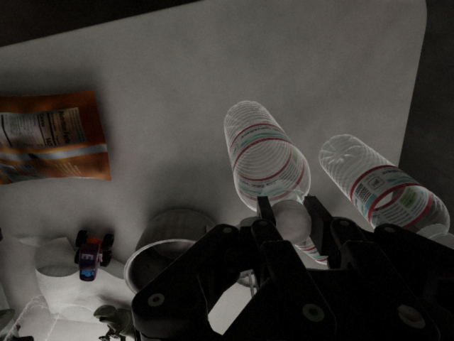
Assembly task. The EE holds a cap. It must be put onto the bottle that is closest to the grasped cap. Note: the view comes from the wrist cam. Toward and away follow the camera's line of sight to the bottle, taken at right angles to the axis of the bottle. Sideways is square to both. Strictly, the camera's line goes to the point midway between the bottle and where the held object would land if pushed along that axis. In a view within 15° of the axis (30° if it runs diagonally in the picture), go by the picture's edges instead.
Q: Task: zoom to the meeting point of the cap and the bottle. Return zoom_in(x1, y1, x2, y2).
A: zoom_in(230, 170, 330, 270)
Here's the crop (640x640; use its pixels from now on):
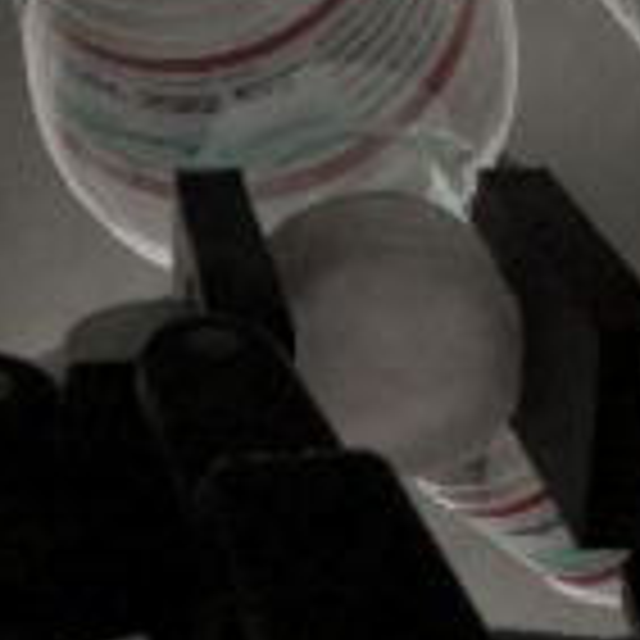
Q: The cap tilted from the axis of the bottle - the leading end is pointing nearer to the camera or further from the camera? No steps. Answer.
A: Further
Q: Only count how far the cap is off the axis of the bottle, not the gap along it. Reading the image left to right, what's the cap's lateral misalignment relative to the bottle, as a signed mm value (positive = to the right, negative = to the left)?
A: -1.6 mm
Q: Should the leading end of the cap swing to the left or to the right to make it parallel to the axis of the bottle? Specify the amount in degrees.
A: Left, 1°
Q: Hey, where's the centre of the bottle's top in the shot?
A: [346, 228]
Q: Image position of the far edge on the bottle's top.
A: [384, 313]
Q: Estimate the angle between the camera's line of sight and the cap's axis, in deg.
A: 31°
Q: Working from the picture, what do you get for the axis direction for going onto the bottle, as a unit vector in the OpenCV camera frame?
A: [-0.08, -0.50, 0.86]
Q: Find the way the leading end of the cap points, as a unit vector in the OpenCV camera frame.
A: [0.04, -0.30, 0.95]
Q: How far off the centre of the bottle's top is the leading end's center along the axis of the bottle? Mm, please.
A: 12.7 mm
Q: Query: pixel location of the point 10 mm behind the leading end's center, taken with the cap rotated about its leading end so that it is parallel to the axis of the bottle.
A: [398, 381]
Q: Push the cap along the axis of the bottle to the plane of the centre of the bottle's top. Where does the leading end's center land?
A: [332, 234]
